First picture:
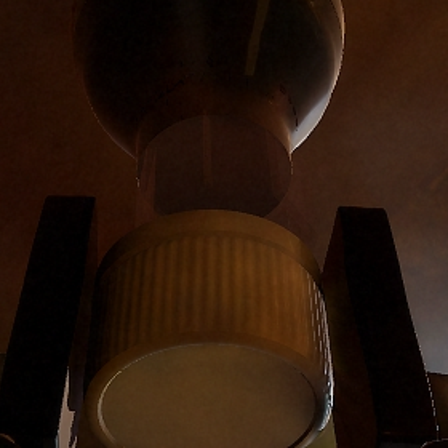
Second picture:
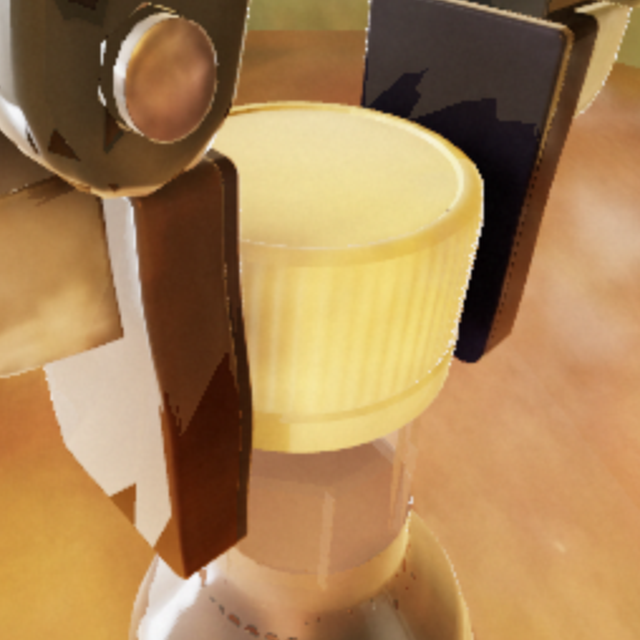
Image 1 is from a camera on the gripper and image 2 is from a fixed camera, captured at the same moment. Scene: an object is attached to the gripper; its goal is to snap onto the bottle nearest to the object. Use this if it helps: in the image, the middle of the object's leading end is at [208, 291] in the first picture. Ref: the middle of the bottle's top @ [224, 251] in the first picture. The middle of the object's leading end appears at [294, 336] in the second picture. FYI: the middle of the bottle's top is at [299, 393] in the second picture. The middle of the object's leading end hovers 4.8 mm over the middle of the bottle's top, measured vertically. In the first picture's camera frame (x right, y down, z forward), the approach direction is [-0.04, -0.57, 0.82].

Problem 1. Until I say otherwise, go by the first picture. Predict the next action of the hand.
Shift the object 3 mm right and 3 mm closer to the camera. Then slide it straight on.
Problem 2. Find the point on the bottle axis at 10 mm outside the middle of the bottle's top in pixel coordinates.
[227, 304]
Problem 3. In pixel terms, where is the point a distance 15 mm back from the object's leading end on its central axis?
[209, 381]
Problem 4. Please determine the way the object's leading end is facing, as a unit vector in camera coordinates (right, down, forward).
[-0.02, -0.58, 0.81]
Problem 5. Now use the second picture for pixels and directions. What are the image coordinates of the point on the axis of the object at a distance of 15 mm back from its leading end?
[298, 212]
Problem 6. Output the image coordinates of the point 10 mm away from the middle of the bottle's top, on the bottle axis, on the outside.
[302, 322]
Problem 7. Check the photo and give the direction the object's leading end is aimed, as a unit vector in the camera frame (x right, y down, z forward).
[-0.02, 0.77, 0.63]
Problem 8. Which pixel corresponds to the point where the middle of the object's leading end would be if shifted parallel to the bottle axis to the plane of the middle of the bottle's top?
[294, 368]
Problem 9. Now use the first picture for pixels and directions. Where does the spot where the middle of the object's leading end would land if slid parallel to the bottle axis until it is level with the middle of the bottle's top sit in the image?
[207, 266]
